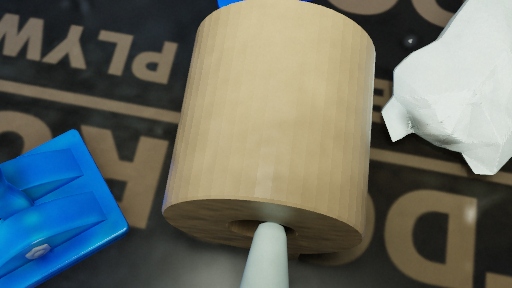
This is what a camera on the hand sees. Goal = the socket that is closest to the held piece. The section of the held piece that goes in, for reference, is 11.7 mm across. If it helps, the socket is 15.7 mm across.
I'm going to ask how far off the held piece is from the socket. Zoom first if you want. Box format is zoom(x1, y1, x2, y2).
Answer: zoom(170, 98, 360, 288)
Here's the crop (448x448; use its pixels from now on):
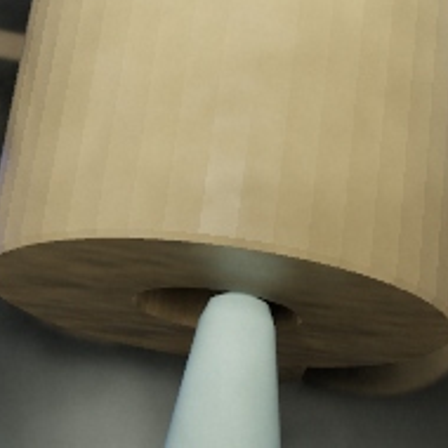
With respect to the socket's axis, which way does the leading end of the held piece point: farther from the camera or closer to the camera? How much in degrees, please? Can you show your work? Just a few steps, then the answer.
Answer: If it were straight, the held piece would be seen about 76° from end-on
It's seen about 75° from end-on
Its back end leans 76 - 75 = 1° closer to the camera, so its leading end points farther from the camera
So: farther, 1°
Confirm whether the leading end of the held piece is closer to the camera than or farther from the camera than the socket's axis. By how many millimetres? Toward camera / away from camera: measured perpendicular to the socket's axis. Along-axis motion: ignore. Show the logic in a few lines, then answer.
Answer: Leading end at [240, 295], socket at [216, 311]
Gap along the axis ≈ 0.3 mm
Pushed straight in, it lands at [240, 293]
Its miss has a component of 21.1 px closer to the camera
Scale that way ≈ 2.72 px/mm
Offset = 21.1 / 2.72 = 7.8 mm
So: closer, 7.8 mm
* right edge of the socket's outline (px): [300, 322]
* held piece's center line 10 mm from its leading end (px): [227, 410]
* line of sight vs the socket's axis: 76°
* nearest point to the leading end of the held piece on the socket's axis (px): [216, 313]
